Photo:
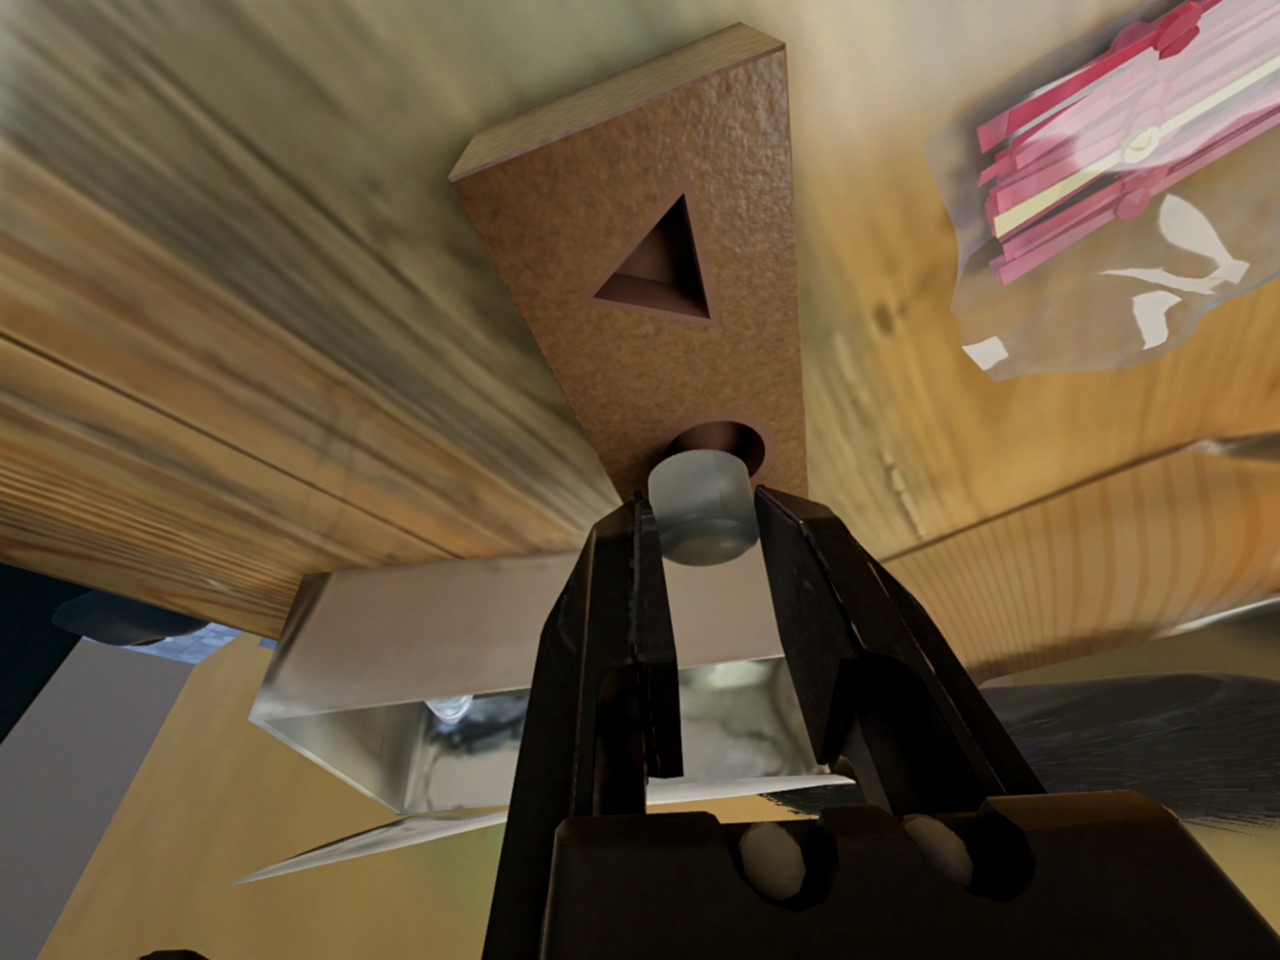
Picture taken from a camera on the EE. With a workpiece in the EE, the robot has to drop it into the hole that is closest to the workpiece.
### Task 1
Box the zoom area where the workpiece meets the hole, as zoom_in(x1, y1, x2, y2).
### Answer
zoom_in(580, 340, 860, 620)
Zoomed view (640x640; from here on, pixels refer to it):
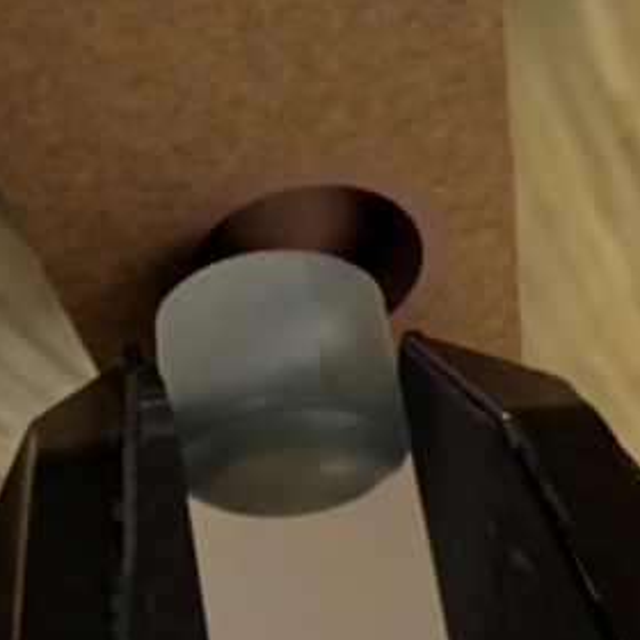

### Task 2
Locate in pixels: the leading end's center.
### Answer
[268, 314]

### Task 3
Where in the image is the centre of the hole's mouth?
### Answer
[304, 274]

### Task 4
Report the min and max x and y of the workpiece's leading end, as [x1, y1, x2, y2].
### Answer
[156, 246, 382, 372]

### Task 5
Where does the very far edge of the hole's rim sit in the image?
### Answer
[318, 348]

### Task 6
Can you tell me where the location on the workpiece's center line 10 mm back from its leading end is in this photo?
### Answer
[279, 405]

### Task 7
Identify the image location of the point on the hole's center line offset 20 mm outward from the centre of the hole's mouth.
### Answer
[343, 440]

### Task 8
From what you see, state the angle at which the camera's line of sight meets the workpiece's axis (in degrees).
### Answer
57

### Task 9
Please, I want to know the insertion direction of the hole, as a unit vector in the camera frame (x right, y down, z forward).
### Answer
[-0.07, -0.74, 0.67]

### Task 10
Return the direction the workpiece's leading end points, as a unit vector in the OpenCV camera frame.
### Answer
[-0.04, -0.84, 0.55]

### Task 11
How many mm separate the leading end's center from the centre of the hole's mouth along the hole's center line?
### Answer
4.0 mm

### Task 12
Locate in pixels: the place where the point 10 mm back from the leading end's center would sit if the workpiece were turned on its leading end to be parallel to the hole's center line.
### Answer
[285, 396]

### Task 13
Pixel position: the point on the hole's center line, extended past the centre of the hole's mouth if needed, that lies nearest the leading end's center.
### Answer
[311, 304]

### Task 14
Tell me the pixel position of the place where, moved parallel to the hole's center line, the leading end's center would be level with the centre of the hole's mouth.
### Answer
[262, 285]

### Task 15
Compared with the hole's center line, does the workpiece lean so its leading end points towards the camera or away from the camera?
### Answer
Towards

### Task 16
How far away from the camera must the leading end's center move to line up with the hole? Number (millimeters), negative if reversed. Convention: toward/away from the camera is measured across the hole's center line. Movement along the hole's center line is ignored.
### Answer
-0.1

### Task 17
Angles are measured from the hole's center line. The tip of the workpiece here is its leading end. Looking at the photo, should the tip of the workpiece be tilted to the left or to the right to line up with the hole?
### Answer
To the left.

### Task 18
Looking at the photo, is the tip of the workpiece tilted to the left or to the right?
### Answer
To the right.
